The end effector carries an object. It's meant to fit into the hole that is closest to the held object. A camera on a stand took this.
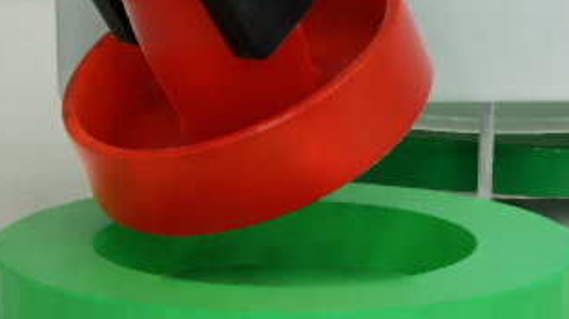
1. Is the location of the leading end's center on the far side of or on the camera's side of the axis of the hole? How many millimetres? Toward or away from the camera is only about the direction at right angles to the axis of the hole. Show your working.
Leading end at (262, 128), hole at (283, 240)
Gap along the axis ≈ 19.9 mm
Pushed straight in, it lands at (262, 222)
Its miss has a component of 17.4 px away from the camera
Scale that way ≈ 1.08 px/mm
Offset = 17.4 / 1.08 = 16.1 mm
Answer: 16.1 mm to the far side
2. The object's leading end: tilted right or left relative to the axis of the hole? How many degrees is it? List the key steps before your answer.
Leading end at (262, 128)
20 mm back along its center line: (227, 49)
If it were straight, that would be at (262, 32)
The difference has a component of 34.0 px left
At about 4.93 px/mm, that's 34.0 / 4.93 = 6.9 mm
Its rear end leans asin(6.9 / 20) = 20° that way, so its leading end points right
Answer: 20 degrees right
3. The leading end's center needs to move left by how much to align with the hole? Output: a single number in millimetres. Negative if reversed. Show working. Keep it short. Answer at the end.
Leading end at (262, 128), hole at (283, 240)
Gap along the axis ≈ 19.9 mm
Pushed straight in, it lands at (262, 222)
Its miss has a component of 21.0 px left
Scale that way ≈ 4.9 px/mm
Offset = 21.0 / 4.9 = 4.3 mm
Answer: -4.3
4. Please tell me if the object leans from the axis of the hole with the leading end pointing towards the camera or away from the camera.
away
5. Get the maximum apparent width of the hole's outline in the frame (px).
385
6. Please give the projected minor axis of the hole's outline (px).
86
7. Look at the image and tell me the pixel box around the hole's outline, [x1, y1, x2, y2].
[91, 200, 477, 286]
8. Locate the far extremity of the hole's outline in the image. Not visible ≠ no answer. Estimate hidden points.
(282, 200)
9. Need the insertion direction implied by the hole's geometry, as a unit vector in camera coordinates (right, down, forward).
[0.02, 0.98, 0.22]
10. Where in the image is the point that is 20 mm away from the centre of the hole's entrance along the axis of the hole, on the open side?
(283, 142)
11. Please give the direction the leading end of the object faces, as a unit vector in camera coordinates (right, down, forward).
[0.38, 0.78, 0.49]
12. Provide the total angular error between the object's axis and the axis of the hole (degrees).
29
